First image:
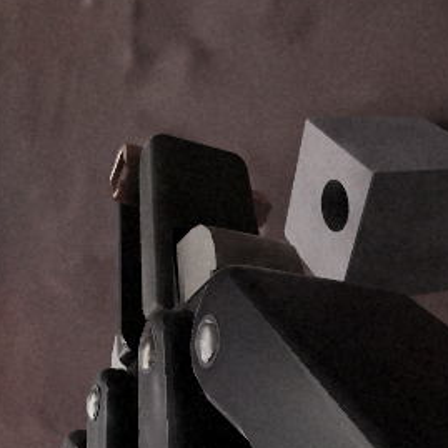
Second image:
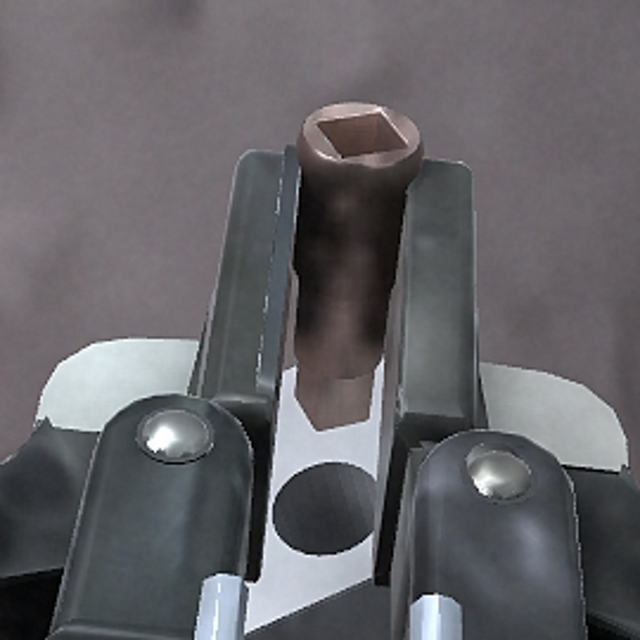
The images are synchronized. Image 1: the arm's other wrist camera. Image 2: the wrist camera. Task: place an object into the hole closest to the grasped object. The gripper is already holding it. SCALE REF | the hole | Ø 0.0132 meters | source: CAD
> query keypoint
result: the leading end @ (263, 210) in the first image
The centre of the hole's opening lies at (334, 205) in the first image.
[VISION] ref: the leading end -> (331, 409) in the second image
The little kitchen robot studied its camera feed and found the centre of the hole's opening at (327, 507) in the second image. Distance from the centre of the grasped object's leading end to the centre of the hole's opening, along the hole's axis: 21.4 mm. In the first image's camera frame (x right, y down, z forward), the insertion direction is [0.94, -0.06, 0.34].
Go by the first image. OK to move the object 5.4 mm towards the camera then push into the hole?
No. That move goes the wrong way. Tilt the object's tail end 17 degrees down in the image and 6 degrees away from the camera, pivoting on its leading end. Move the object 5.4 mm away from the camera. Then guide it straight in.

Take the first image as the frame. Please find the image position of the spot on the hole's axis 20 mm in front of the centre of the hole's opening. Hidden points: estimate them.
(260, 211)

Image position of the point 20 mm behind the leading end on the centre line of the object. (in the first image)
(182, 188)

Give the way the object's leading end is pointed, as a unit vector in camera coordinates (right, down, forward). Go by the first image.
[0.88, 0.24, 0.41]

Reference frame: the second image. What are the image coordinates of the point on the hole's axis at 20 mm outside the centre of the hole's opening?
(294, 399)

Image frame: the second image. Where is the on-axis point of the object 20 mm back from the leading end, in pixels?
(348, 254)

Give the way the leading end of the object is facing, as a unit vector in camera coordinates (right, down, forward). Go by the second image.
[-0.06, 0.81, 0.58]

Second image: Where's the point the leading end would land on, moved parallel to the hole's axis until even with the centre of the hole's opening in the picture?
(364, 527)

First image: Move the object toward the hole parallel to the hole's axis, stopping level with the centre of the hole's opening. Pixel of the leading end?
(346, 205)

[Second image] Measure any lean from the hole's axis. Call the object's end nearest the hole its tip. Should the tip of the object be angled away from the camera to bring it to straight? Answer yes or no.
yes

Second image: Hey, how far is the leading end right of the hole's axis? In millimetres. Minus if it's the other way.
3.5

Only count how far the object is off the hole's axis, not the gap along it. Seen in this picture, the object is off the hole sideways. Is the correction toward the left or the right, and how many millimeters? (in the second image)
Toward the left, 3.5 mm
